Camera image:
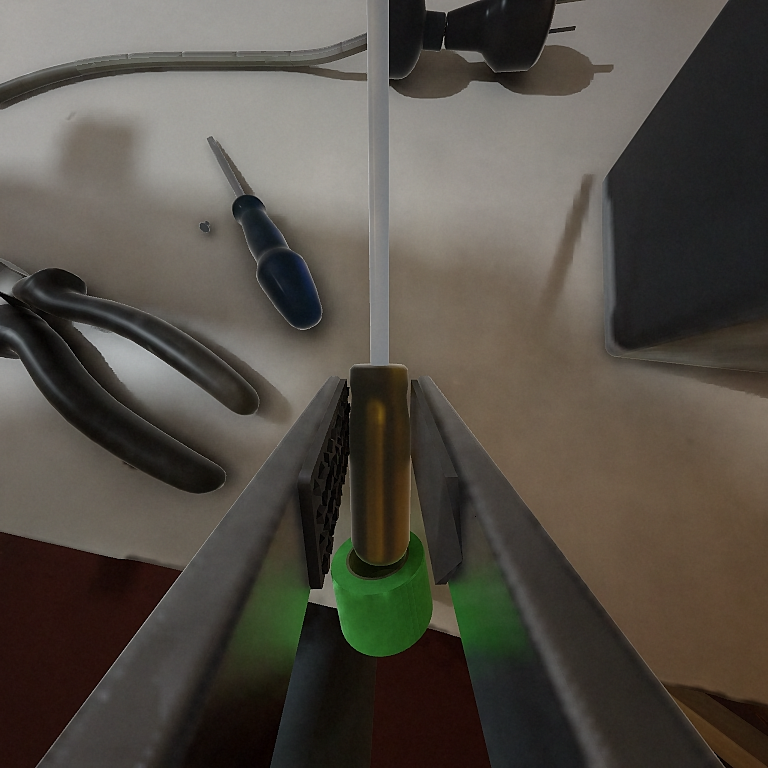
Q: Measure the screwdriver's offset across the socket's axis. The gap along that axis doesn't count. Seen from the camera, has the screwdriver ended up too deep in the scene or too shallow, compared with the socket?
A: Too shallow

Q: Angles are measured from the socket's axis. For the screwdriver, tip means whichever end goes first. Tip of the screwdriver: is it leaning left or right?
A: Left.

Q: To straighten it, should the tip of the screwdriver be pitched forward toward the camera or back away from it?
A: The tip should be pitched forward toward the camera.

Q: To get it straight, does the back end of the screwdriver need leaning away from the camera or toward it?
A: Away from the camera

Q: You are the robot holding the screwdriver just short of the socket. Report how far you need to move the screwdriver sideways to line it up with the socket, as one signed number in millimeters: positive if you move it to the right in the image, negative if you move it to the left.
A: -1.4 mm

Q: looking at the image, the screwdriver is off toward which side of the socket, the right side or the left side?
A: the right side
